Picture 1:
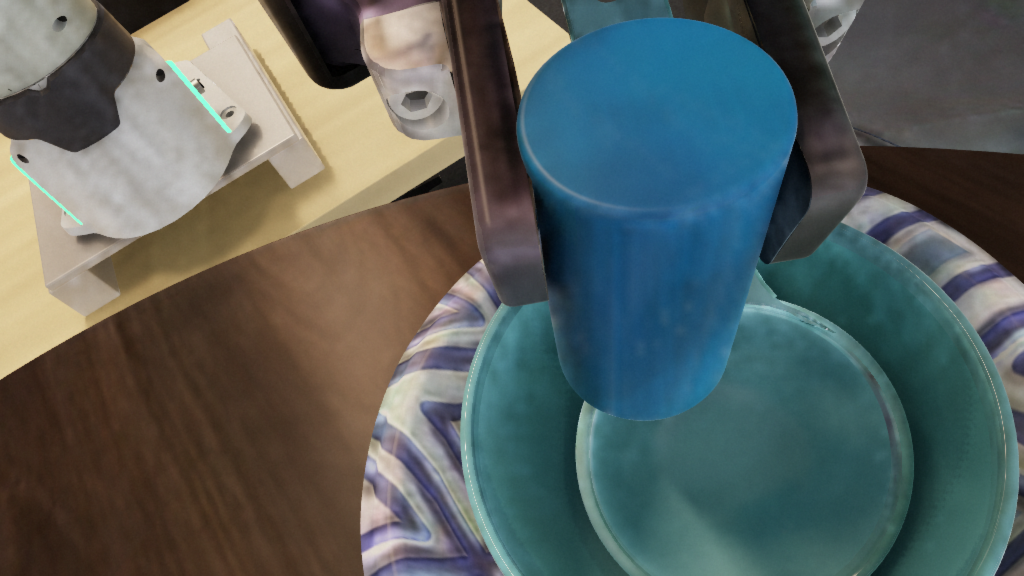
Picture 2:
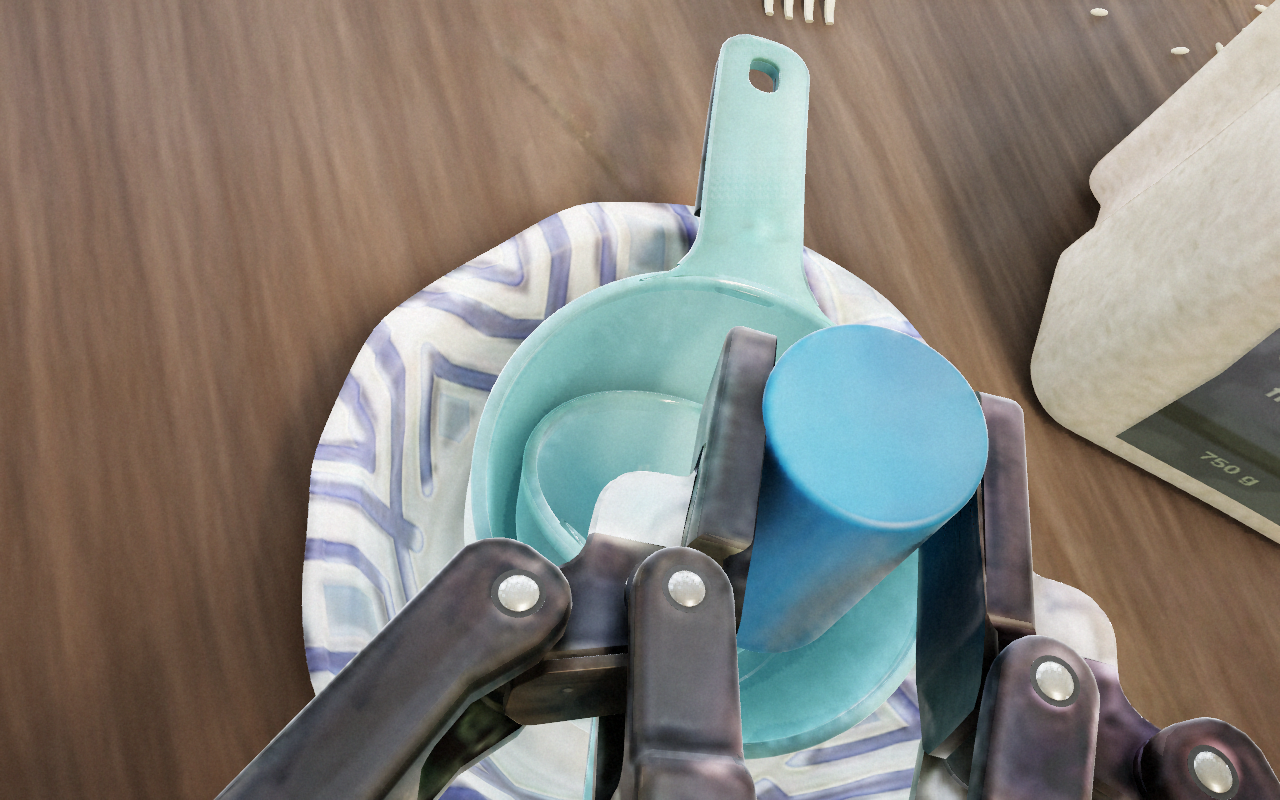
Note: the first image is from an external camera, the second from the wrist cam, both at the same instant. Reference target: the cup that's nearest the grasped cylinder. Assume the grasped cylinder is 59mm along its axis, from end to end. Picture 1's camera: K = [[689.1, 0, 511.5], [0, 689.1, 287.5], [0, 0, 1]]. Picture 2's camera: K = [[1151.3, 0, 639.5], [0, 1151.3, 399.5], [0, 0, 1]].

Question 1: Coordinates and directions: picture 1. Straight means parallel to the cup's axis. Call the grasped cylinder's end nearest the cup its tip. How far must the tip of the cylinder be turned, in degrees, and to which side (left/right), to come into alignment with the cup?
6.6 degrees, right

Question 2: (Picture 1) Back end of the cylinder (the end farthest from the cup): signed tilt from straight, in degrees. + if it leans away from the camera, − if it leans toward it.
-2.6°

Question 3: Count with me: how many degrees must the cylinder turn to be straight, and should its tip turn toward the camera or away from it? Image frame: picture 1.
2.6 degrees, toward the camera.

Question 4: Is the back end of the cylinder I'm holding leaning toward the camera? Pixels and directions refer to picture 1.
Yes.

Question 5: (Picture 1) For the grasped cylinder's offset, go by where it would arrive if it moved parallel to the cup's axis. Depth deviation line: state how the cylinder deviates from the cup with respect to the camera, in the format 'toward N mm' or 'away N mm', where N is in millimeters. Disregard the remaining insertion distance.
away 12 mm

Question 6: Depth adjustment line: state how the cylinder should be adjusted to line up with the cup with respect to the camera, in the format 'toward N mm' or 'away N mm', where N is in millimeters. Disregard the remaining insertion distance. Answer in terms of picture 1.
toward 12 mm

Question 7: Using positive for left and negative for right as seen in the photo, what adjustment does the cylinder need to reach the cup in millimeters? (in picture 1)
-10 mm

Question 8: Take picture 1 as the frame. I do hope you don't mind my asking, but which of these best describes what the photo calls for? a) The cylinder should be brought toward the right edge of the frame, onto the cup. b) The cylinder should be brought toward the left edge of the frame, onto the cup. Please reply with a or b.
a
